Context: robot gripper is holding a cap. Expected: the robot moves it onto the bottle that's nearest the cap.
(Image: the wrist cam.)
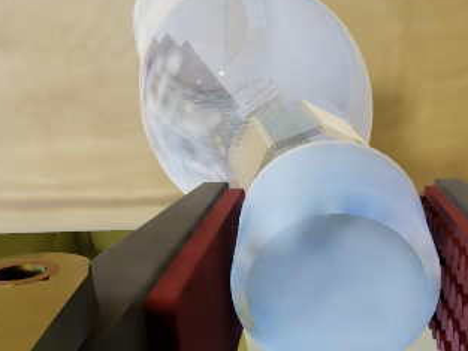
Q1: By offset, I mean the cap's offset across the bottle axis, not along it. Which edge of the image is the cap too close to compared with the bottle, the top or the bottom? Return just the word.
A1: bottom
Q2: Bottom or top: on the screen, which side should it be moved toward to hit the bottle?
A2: top
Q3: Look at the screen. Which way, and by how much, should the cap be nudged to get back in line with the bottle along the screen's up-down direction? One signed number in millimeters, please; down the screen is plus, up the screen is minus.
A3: -1.8 mm
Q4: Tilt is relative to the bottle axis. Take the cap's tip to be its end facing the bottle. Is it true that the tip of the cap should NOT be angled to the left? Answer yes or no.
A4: no
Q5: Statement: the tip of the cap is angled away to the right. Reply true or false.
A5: true
